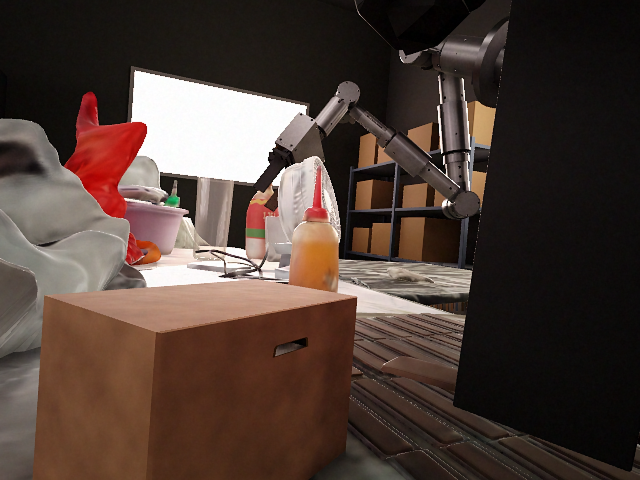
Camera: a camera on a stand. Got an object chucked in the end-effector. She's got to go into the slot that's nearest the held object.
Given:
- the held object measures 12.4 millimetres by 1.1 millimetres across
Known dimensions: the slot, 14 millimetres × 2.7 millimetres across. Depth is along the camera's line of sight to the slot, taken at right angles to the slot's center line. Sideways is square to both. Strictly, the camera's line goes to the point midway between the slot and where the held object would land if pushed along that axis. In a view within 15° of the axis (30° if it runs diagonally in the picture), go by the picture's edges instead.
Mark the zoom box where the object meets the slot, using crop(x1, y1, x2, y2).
crop(230, 120, 560, 450)
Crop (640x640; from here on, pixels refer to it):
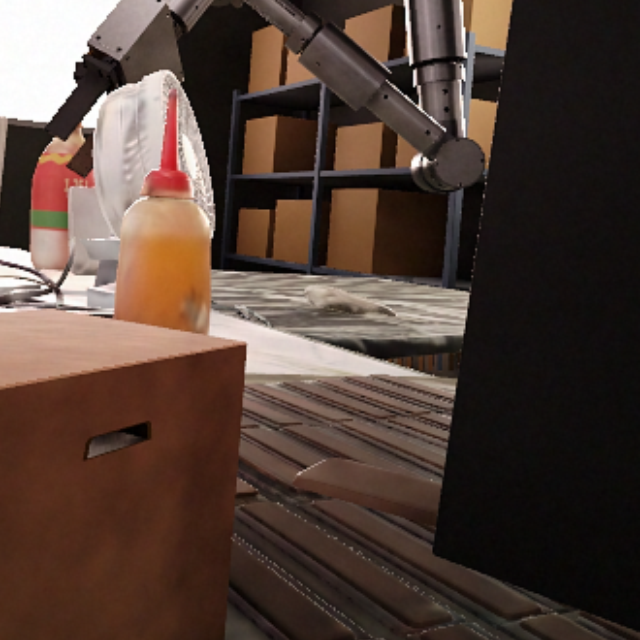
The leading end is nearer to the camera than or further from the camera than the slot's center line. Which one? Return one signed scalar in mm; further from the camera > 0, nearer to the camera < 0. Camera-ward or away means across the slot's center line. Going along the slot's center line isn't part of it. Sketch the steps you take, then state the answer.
Leading end at (309, 467), slot at (119, 439)
Gap along the axis ≈ 30.3 mm
Pushed straight in, it lands at (111, 416)
Its miss has a component of 14.5 px nearer to the camera
Scale that way ≈ 4.12 px/mm
Offset = 14.5 / 4.12 = 3.5 mm
Final answer: -3.5
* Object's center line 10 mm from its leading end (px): (391, 489)
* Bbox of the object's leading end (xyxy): [286, 455, 328, 483]
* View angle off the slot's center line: 55°
